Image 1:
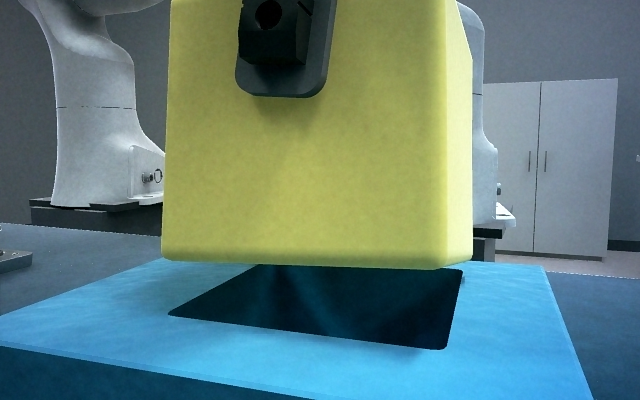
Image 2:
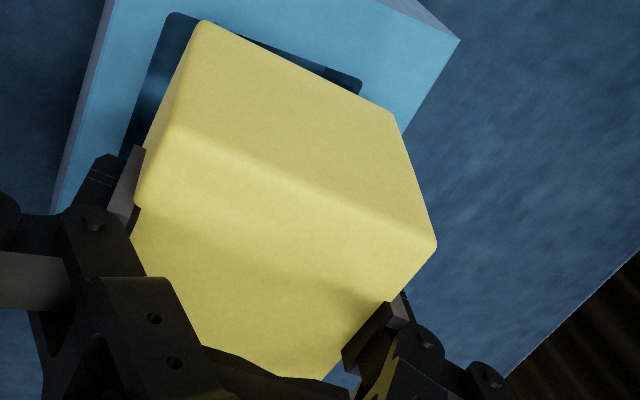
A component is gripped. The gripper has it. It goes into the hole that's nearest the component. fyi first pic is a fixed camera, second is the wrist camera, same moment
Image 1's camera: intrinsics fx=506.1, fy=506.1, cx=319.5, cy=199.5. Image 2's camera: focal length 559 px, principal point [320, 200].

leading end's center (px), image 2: [256, 149]
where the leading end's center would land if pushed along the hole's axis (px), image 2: [251, 135]
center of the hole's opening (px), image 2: [235, 135]
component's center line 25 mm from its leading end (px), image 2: [253, 190]
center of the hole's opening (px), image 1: [335, 288]
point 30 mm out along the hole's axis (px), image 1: [335, 190]
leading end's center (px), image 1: [336, 261]
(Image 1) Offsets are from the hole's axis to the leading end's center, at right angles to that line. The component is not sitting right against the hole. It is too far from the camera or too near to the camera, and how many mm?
Too near to the camera, by 6 mm.
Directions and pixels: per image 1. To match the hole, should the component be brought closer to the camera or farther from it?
Farther
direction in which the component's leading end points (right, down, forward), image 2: [-0.05, -0.59, 0.81]
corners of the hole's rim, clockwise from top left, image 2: [167, 7], [365, 81], [284, 227], [106, 190]
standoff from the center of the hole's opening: 10 mm
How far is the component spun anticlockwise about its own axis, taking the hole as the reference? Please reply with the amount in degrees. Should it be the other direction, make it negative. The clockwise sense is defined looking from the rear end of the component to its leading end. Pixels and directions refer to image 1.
-2.6
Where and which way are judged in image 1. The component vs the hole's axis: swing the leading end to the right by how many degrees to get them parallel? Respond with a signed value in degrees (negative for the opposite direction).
0.9
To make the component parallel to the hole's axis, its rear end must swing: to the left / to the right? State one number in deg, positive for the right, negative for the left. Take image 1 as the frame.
-0.9
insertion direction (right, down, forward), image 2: [-0.25, -0.61, 0.75]
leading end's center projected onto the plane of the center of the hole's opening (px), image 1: [336, 294]
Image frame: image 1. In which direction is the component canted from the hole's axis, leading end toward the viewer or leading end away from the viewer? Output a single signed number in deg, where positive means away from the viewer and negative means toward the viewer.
-12.0
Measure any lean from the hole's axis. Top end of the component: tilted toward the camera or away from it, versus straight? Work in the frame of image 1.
Away
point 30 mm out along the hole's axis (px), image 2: [248, 184]
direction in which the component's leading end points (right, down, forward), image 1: [-0.02, 1.00, -0.09]
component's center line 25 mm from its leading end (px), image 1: [337, 175]
